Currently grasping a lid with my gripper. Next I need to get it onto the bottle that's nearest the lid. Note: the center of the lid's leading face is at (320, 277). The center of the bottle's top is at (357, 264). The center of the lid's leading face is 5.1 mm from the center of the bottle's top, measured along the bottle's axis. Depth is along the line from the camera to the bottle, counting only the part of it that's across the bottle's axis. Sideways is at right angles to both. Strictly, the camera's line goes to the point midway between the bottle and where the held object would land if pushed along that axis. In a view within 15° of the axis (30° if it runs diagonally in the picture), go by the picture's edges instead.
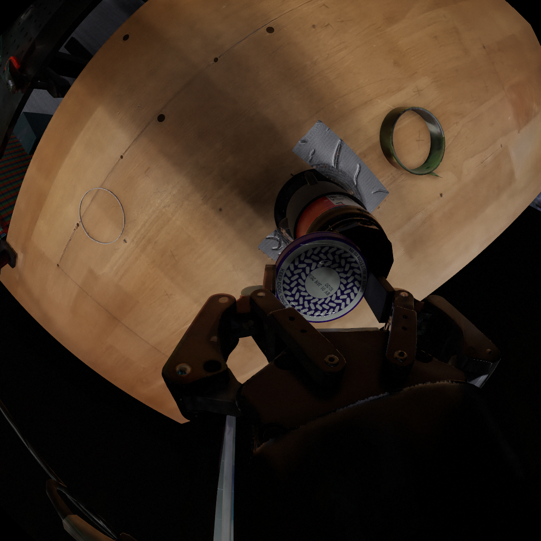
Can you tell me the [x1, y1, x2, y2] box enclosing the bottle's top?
[317, 225, 393, 298]

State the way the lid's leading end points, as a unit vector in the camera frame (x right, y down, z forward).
[0.02, -0.43, 0.90]

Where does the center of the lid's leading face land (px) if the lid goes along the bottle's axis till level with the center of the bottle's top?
(319, 273)

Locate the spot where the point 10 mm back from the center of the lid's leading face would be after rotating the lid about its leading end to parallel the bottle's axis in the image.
(323, 285)

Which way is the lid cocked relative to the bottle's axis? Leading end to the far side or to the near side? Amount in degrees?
Far side, 4.4 deg

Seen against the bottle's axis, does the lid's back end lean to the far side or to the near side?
Near side
